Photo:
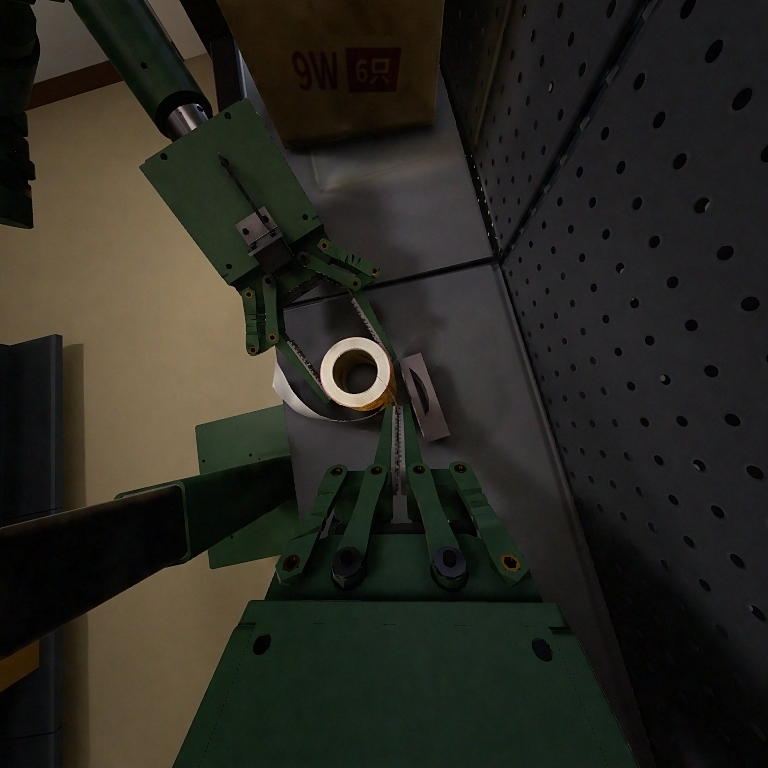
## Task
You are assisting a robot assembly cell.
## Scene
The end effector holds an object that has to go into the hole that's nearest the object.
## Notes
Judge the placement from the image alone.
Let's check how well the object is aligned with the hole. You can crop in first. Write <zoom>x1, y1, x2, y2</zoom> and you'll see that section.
<zoom>320, 350, 450, 480</zoom>
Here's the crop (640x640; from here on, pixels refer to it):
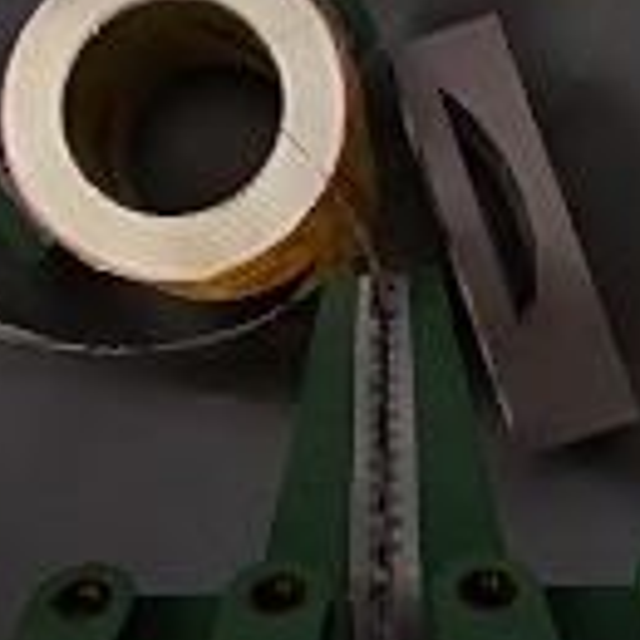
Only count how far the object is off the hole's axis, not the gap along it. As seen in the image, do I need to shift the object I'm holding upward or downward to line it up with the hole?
upward
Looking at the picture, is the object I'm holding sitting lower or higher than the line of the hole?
lower
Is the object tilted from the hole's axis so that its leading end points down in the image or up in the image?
up
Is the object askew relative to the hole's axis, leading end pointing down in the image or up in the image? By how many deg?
up, 4.4°
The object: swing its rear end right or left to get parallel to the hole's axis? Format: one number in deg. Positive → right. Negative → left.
-1.3
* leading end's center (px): (363, 277)
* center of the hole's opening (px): (502, 203)
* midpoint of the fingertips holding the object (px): (386, 340)
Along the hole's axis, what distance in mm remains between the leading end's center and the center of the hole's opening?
Hard to tell when looking along the axis: about 14 to 41 mm. A look from the side would help.
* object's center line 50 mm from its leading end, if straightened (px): (342, 251)
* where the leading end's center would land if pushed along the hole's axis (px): (369, 285)
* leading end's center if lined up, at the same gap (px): (506, 189)
